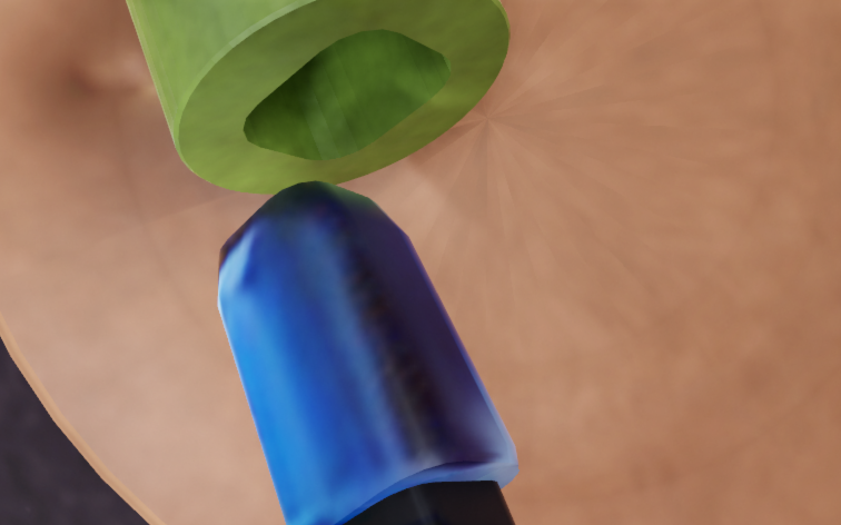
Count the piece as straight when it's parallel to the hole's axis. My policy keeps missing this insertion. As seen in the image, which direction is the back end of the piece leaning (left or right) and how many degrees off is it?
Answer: Right, 2 degrees
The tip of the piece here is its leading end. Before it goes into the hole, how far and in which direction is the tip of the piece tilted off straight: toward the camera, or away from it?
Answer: 10° away from the camera
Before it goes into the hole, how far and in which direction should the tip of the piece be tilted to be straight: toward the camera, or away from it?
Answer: 10° toward the camera
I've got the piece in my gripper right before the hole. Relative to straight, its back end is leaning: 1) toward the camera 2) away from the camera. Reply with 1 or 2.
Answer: 1
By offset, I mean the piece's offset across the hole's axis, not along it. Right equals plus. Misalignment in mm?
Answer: -13.6 mm
